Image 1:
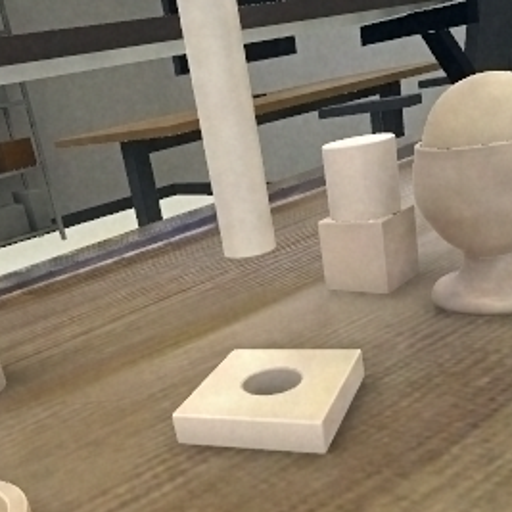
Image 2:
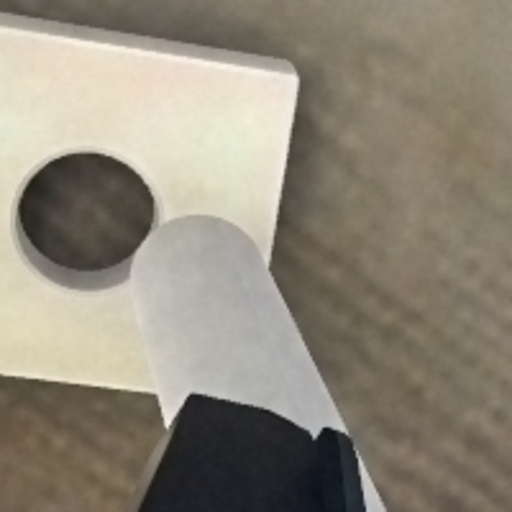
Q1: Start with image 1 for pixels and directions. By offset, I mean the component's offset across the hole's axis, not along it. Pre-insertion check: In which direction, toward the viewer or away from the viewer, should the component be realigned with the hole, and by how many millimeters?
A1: Toward the viewer, 11.4 mm
